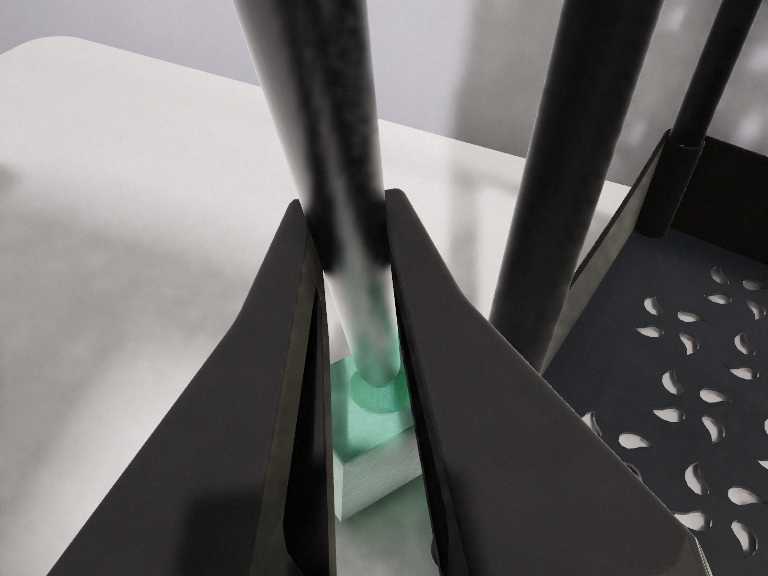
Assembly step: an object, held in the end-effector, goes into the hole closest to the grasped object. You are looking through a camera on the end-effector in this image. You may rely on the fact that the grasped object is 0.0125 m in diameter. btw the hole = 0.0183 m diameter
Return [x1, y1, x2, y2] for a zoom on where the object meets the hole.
[250, 190, 530, 470]
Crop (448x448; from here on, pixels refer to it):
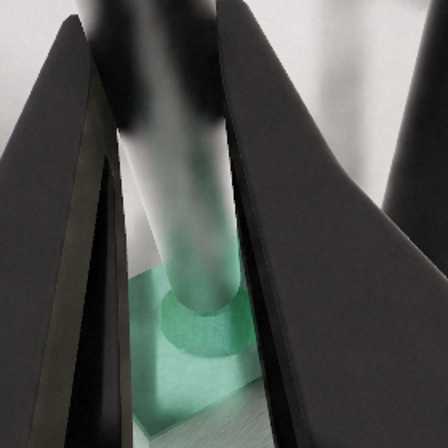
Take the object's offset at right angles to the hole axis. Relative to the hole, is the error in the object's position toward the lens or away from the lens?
Away from the lens
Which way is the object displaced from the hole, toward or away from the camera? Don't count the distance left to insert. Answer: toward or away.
away
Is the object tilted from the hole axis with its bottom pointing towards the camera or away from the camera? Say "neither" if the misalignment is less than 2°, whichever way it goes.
away
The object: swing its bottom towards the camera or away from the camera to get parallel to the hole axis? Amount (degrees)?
towards, 27°
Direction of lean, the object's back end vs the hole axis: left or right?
left
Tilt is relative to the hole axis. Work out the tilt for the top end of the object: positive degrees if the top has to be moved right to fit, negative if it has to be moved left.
+4°
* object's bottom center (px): [205, 278]
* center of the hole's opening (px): [209, 316]
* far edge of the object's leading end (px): [207, 244]
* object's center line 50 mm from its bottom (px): [186, 189]
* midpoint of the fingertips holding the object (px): [160, 43]
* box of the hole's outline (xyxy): [158, 277, 261, 358]
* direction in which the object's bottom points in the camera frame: [0.04, 0.35, 0.94]
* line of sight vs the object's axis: 14°
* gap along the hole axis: 4 mm
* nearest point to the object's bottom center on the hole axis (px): [210, 303]
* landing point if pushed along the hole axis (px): [204, 291]
